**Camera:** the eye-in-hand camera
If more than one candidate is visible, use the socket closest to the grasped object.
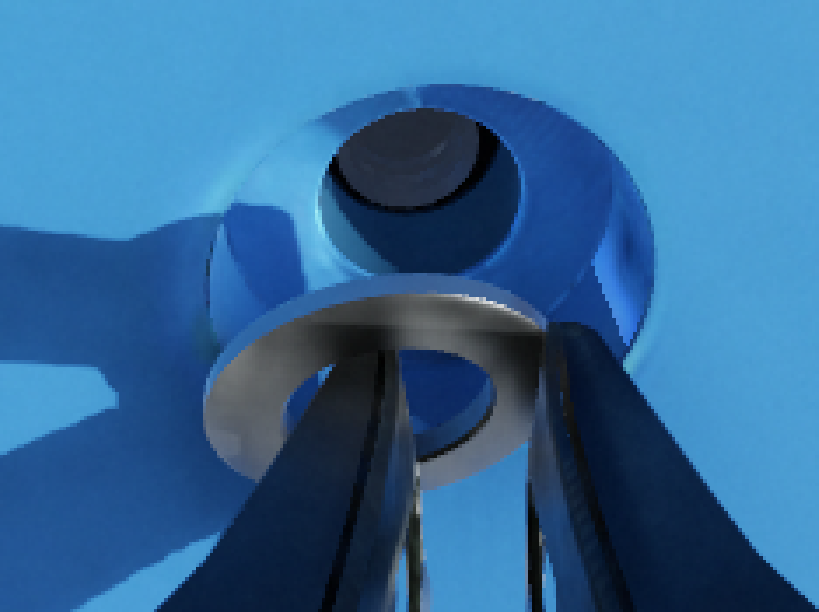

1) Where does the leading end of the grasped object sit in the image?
(386, 383)
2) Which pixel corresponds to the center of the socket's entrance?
(436, 289)
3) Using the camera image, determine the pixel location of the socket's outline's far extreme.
(456, 462)
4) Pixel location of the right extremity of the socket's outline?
(654, 257)
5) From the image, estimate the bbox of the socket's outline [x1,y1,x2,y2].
[209, 87, 653, 464]
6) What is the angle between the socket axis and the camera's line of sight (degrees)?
35.3°
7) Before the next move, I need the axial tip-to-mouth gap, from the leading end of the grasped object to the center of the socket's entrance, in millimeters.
7.2 mm
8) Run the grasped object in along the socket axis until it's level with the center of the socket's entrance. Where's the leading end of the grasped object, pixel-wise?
(382, 331)
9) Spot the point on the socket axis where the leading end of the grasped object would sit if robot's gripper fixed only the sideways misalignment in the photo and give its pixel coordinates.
(445, 338)
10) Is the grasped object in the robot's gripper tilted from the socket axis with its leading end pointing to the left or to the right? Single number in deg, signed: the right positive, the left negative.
-0.7
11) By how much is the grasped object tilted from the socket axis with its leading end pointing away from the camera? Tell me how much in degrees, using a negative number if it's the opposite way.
-18.3
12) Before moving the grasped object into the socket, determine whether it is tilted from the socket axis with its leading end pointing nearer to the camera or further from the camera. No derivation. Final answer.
Nearer
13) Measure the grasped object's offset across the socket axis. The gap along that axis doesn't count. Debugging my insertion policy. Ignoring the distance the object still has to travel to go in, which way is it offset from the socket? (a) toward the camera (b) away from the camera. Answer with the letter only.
b
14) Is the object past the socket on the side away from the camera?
Yes
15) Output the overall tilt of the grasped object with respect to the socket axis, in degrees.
18.3°
